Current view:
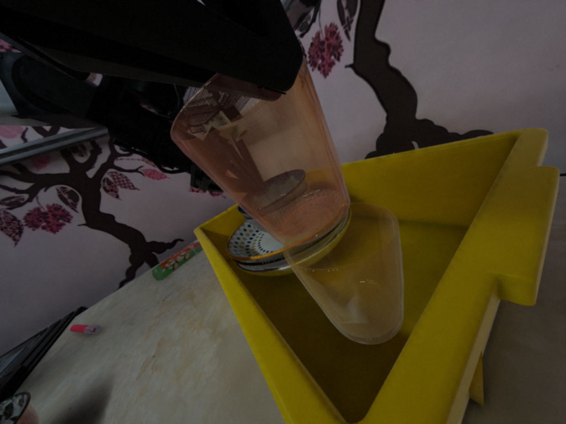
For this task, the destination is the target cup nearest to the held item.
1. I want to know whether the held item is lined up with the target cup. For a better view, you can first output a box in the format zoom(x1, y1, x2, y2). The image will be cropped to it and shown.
zoom(90, 20, 420, 350)
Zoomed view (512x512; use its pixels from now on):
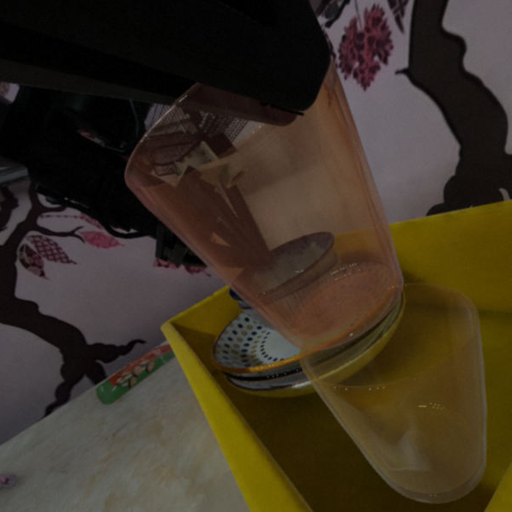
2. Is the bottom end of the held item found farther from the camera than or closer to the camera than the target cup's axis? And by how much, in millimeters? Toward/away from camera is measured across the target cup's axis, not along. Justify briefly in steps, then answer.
Lower end at (342, 305), target cup at (376, 325)
Gap along the axis ≈ 14.9 mm
Pushed straight in, it lands at (352, 330)
Its miss has a component of 3.8 px farther from the camera
Scale that way ≈ 1.02 px/mm
Offset = 3.8 / 1.02 = 3.7 mm
Answer: Farther, 3.7 mm
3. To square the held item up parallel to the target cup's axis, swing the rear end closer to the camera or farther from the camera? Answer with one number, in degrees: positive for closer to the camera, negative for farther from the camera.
-4
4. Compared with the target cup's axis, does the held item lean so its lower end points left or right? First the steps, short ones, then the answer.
Lower end at (342, 305)
50 mm back along its center line: (285, 217)
If it were straight, that would be at (300, 208)
The difference has a component of 16.7 px left
At about 2.33 px/mm, that's 16.7 / 2.33 = 7.2 mm
Its rear end leans asin(7.2 / 50) = 8° that way, so its lower end points right
Answer: Right
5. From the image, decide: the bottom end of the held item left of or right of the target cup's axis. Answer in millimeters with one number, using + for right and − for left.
-11.7
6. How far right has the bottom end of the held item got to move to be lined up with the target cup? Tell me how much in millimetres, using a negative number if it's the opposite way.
11.7
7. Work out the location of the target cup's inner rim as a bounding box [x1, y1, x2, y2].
[302, 284, 471, 385]
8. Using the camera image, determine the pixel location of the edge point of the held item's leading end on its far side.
(334, 282)
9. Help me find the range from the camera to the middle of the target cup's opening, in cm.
13.8 cm
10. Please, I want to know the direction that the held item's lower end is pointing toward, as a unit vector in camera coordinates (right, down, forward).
[0.54, 0.76, 0.35]
